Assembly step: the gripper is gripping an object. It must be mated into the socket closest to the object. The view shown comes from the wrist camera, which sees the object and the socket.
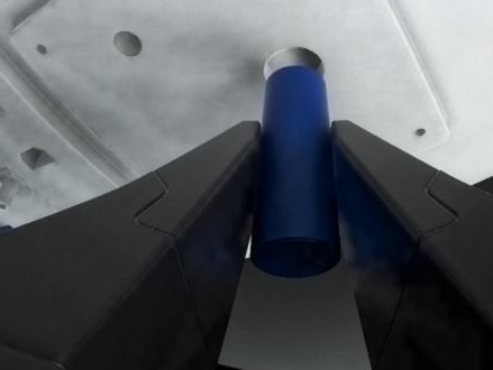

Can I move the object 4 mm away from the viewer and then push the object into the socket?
Yes. It's already straight, so go ahead.
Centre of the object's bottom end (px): [295, 89]
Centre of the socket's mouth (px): [294, 71]
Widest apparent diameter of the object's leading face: 62 px
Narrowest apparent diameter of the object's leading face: 47 px
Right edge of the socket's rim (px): [323, 71]
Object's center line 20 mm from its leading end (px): [295, 145]
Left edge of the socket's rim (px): [264, 72]
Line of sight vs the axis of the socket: 38 degrees
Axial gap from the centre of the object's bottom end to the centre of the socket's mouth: 13 mm
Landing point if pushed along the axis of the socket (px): [294, 59]
